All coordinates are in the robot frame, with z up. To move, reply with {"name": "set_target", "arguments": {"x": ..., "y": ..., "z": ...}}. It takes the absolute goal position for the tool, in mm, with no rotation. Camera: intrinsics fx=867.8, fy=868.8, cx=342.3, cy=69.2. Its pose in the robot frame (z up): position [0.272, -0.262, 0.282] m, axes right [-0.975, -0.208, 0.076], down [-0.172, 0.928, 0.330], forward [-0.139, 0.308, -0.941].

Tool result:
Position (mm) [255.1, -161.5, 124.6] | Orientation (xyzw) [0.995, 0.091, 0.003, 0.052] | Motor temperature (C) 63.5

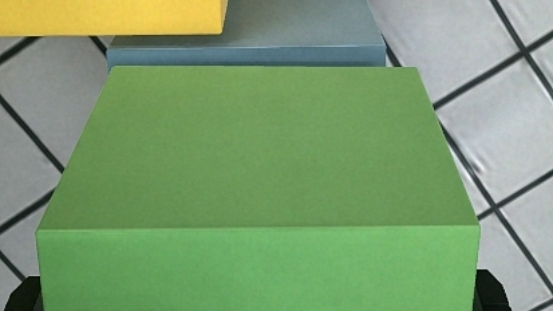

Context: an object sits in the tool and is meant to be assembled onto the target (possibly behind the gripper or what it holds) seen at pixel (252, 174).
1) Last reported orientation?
[0.995, 0.091, 0.003, 0.052]
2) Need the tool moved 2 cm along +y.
{"name": "set_target", "arguments": {"x": 255.1, "y": -141.5, "z": 124.6}}
